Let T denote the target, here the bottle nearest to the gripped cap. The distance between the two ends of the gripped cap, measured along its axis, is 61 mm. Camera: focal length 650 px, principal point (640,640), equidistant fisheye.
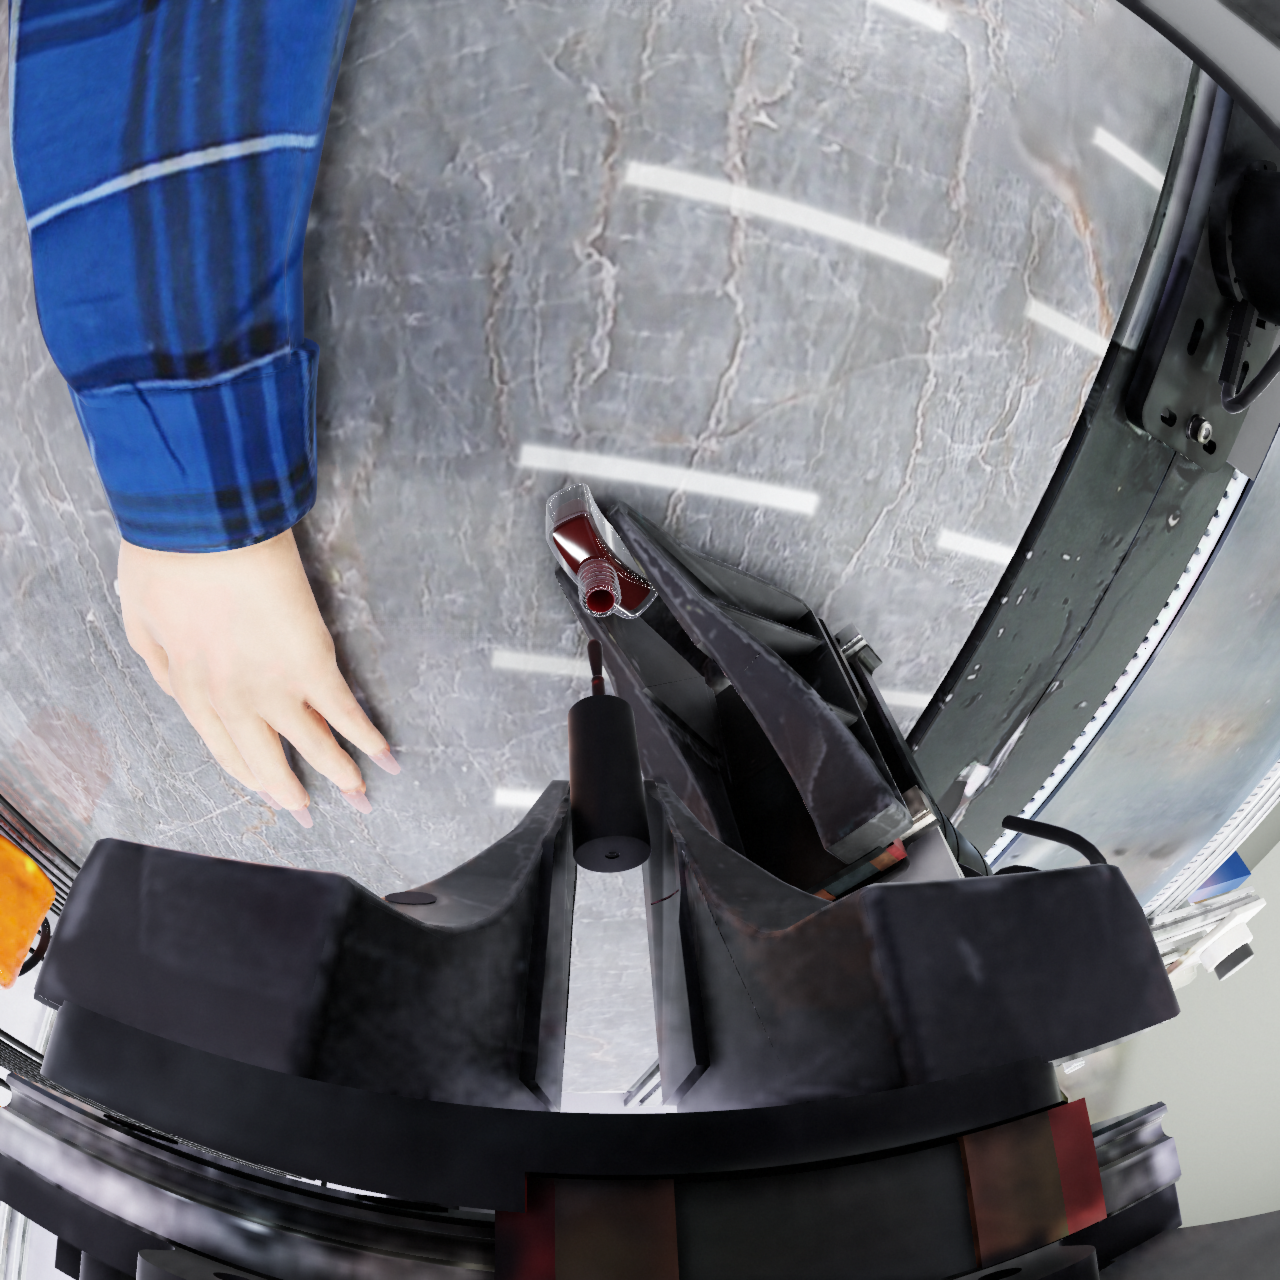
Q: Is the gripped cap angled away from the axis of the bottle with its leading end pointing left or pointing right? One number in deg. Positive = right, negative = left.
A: 0
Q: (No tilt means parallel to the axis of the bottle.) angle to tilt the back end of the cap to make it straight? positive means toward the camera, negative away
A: +6°
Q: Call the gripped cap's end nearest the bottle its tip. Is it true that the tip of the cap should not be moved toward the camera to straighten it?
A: Yes
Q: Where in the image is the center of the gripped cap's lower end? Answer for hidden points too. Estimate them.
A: (594,643)
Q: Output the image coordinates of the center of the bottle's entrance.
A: (600,601)
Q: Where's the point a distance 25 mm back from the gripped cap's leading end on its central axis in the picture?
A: (599,717)
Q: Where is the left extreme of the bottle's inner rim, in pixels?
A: (587,602)
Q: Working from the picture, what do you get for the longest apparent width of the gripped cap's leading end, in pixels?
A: 15 px
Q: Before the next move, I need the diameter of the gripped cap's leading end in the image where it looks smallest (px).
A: 11 px
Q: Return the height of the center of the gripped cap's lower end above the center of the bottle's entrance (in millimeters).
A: 20 mm
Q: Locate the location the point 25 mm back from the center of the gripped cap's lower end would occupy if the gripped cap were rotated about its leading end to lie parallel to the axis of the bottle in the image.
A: (598,709)
